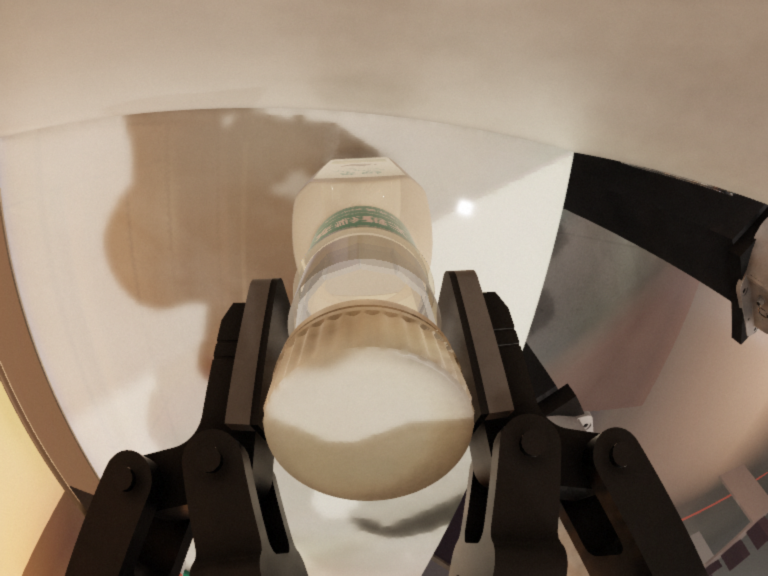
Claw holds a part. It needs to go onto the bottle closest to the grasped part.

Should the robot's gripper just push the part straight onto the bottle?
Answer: Not yet. Swing the part's tail end 5° away from the camera, pivoting on its leading end. Move the part 5.9 mm toward the camera. Then slide it straight on.
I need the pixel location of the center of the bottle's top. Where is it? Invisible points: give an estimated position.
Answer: [365, 330]
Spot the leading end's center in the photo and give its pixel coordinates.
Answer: [367, 382]
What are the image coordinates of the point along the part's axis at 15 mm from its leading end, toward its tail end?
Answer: [369, 425]
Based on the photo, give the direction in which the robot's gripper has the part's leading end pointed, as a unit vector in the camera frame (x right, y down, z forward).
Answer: [-0.06, -0.33, 0.94]
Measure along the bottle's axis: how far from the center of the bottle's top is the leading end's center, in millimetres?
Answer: 13.4 mm
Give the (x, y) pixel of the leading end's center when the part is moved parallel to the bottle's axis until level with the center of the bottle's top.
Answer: [366, 350]
